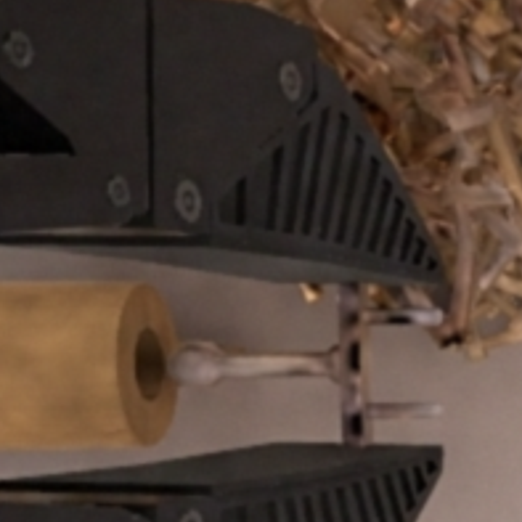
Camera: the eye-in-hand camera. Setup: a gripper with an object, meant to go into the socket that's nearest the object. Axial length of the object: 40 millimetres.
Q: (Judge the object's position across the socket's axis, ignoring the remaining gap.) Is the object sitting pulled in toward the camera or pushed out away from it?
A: Pushed out away from the camera, 1.9 mm.

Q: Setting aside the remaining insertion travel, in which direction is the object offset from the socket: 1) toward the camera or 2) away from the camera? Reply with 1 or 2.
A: 2
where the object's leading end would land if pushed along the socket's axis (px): (154, 365)
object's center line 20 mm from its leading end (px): (309, 364)
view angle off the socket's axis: 70 degrees
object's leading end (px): (172, 365)
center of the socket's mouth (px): (149, 364)
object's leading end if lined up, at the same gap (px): (167, 364)
